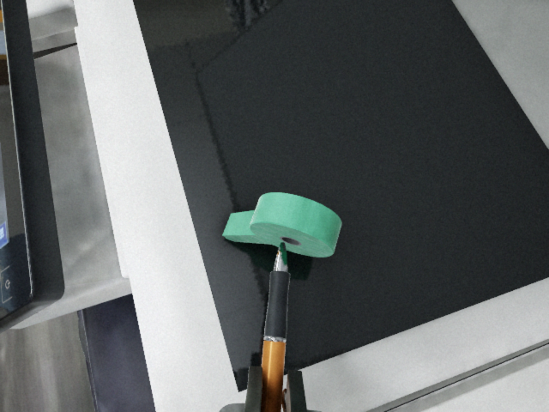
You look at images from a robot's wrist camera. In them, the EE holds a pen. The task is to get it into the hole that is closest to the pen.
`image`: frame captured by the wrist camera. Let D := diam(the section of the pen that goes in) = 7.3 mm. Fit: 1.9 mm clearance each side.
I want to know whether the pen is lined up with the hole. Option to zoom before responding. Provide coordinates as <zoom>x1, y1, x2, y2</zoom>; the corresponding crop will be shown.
<zoom>220, 220, 320, 320</zoom>
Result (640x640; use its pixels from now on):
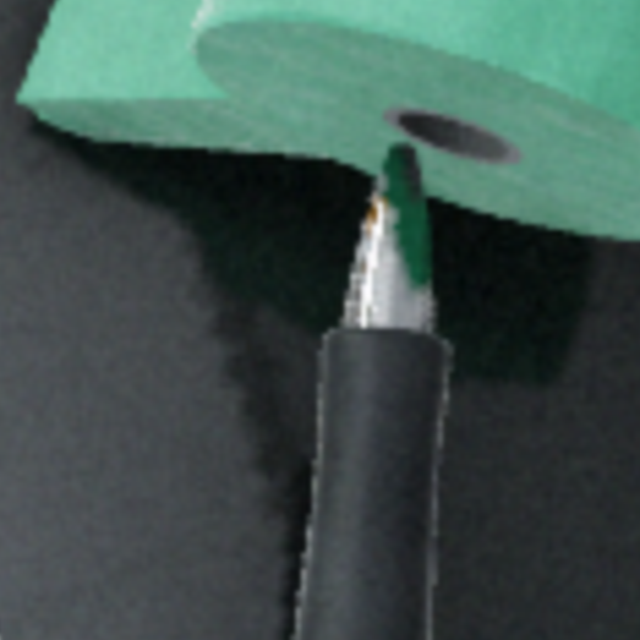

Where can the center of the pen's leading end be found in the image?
[403, 146]

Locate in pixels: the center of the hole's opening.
[452, 136]

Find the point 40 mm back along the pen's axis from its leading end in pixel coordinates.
[367, 587]

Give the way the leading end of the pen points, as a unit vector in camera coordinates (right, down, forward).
[0.09, -0.93, 0.36]

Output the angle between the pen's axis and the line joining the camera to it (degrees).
75°

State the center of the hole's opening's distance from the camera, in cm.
21.2 cm

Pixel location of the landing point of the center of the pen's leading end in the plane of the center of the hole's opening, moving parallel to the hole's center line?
[410, 123]

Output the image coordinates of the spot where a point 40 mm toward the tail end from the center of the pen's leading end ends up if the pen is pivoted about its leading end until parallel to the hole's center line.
[265, 565]

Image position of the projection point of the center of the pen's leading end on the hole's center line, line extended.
[445, 159]

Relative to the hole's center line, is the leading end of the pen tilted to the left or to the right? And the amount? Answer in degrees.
Left, 13°

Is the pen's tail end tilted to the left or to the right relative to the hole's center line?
Right

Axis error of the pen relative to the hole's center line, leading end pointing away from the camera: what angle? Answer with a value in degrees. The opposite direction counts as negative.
1
